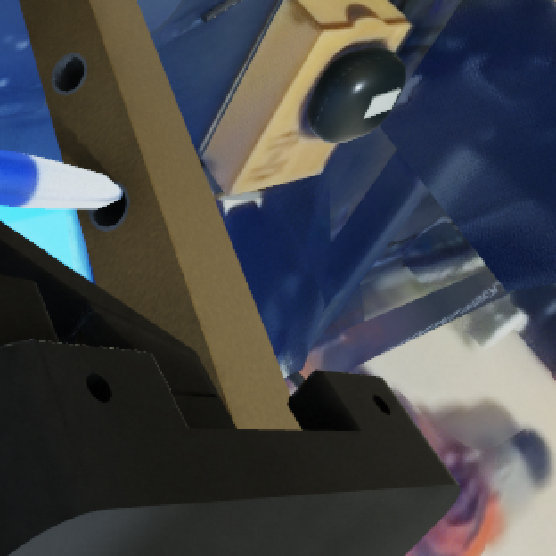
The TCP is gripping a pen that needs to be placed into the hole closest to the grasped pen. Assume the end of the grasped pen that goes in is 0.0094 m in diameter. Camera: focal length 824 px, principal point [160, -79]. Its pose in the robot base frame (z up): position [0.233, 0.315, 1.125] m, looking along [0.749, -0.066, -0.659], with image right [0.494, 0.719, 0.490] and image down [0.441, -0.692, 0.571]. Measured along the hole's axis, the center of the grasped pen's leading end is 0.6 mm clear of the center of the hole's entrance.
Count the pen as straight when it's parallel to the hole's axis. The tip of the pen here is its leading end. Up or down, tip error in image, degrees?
Up 7°
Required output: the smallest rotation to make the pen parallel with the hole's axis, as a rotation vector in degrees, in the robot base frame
[0, 0, -8]
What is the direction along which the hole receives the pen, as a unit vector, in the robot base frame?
[1.00, 0.00, 0.00]
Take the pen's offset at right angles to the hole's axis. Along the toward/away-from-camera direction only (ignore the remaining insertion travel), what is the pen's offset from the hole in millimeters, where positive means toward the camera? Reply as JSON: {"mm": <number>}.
{"mm": 2.1}
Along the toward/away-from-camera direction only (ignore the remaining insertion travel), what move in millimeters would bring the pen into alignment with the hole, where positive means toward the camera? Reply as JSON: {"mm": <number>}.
{"mm": -2.1}
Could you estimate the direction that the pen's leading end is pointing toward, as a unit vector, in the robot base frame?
[0.99, 0.15, -0.01]
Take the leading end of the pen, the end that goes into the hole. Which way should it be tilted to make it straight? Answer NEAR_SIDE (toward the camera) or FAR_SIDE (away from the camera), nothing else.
FAR_SIDE
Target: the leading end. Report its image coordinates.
[118, 193]
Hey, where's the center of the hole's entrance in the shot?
[108, 205]
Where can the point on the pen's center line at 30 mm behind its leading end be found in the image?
[36, 182]
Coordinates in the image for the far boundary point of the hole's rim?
[93, 199]
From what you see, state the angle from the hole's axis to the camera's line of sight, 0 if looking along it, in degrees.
35°
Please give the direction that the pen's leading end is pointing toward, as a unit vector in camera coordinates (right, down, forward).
[0.59, 0.33, 0.74]
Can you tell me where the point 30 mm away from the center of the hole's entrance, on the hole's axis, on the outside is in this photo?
[38, 181]
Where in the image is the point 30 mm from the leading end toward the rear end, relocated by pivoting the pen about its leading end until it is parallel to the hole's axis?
[48, 168]
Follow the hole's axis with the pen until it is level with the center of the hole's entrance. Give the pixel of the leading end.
[119, 194]
